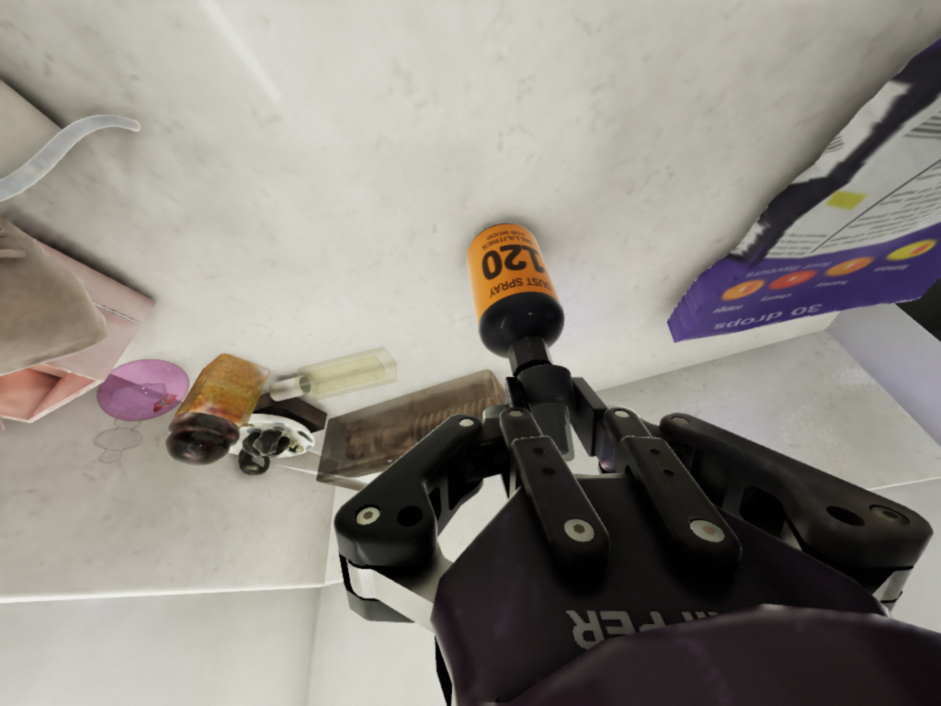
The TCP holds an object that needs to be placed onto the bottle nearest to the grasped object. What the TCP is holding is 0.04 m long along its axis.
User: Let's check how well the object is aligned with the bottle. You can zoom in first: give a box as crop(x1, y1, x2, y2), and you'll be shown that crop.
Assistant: crop(480, 330, 600, 450)
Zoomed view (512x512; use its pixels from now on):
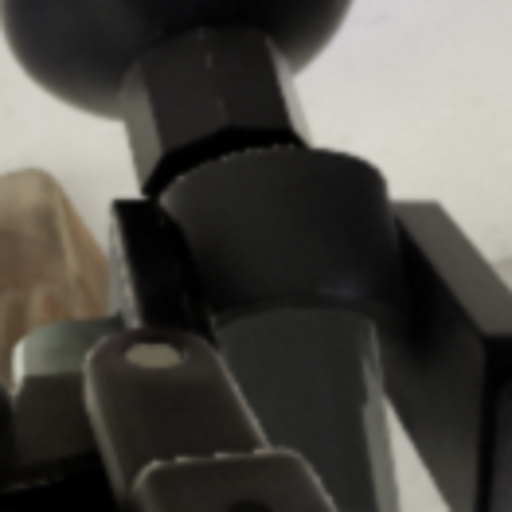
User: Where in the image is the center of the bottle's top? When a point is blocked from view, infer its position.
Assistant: x=227, y=175
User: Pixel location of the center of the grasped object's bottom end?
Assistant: x=270, y=196
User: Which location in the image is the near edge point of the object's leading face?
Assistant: x=256, y=146
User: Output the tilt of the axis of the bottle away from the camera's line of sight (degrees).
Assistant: 59.4
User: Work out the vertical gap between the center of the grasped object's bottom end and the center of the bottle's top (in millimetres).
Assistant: 3.0
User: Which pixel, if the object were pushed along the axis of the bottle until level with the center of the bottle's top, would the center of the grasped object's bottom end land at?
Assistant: x=264, y=174
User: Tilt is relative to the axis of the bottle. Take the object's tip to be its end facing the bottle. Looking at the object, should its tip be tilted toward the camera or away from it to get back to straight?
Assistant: away
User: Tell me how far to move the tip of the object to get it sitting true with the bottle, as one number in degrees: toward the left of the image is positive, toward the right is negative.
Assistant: 7.2°
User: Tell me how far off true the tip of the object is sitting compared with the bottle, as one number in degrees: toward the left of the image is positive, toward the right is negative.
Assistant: -7.2°
